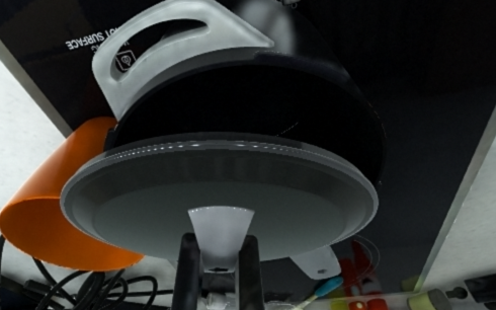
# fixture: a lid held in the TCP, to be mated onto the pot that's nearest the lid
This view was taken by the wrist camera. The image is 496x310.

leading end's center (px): (219, 214)
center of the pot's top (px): (245, 184)
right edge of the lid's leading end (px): (360, 212)
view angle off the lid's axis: 69°
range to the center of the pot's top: 13.0 cm
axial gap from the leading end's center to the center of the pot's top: 15 mm
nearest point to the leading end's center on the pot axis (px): (246, 213)
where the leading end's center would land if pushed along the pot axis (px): (220, 185)
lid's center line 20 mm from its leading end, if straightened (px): (219, 262)
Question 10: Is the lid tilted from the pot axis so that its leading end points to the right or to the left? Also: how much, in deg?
0°
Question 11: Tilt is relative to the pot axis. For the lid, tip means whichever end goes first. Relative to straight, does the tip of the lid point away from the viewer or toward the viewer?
toward
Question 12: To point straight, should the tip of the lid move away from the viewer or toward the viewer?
away
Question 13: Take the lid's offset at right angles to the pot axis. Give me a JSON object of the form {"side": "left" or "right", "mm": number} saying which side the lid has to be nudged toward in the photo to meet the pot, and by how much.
{"side": "right", "mm": 11}
